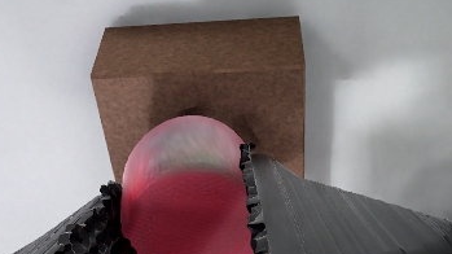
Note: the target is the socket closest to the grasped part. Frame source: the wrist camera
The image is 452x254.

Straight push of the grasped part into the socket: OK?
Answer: Not yet. Tilt the grasped part's rear end 8 deg left, pivoting on its leading end. Move the grasped part 0.003 m right and 0.009 m away from the camera. Then slide it straight in.
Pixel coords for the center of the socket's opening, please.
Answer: (203, 168)
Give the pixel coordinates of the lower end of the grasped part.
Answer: (188, 180)
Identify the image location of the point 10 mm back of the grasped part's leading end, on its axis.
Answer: (192, 215)
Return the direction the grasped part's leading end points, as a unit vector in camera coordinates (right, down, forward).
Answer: [-0.07, -0.65, 0.75]
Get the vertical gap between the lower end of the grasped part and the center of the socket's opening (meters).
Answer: 0.014
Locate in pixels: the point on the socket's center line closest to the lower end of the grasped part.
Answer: (200, 211)
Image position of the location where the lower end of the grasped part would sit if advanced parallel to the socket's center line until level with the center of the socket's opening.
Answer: (192, 138)
